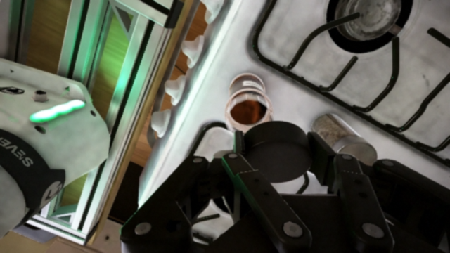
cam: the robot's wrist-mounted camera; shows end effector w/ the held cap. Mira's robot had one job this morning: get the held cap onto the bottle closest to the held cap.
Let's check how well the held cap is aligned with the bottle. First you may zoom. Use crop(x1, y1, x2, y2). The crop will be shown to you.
crop(220, 30, 380, 190)
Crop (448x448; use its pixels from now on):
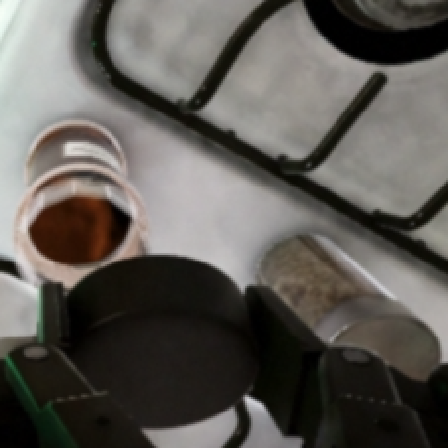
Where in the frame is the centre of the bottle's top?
[82, 256]
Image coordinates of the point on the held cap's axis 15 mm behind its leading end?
[155, 365]
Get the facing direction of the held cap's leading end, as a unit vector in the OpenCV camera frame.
[0.06, -0.69, 0.72]
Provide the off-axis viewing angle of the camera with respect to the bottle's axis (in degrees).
22.0°
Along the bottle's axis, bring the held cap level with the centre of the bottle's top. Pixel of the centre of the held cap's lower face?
[135, 268]
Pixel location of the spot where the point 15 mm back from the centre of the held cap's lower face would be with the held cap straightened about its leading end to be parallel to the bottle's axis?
[157, 349]
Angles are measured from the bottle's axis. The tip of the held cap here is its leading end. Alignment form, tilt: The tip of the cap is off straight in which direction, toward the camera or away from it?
The tip is off straight by 19.8° toward the camera.
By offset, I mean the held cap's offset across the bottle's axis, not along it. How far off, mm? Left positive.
-16.0 mm
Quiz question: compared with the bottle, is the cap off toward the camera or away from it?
Away from it
